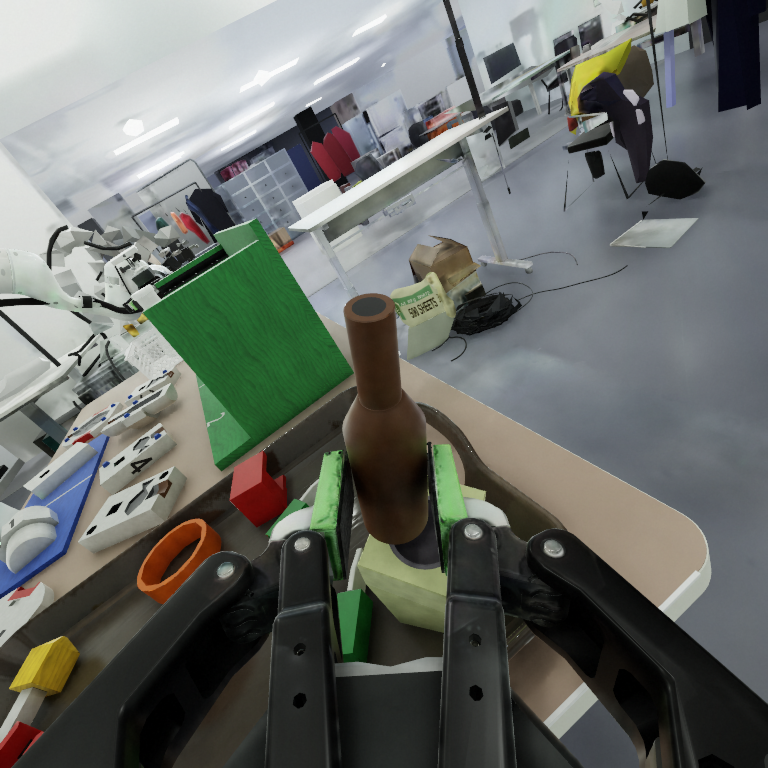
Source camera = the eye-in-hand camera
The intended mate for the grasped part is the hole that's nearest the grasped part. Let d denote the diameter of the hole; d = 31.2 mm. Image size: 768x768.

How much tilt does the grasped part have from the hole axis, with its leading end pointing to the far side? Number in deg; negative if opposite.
-5

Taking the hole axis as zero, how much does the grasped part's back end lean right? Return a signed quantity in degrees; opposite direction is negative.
+2

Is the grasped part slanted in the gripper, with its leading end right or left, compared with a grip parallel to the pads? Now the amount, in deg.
0°
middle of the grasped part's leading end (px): (395, 513)
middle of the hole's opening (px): (424, 530)
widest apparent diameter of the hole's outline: 67 px
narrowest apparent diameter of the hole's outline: 65 px
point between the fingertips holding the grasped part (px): (389, 470)
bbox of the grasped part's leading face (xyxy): [363, 485, 428, 545]
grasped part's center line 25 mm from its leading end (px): (391, 480)
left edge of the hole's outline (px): (391, 535)
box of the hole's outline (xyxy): [391, 499, 457, 564]
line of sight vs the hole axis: 23°
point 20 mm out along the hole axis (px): (422, 511)
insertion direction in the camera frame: [0.12, 0.66, 0.74]
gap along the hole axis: 23.5 mm
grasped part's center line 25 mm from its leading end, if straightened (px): (389, 485)
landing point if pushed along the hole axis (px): (400, 535)
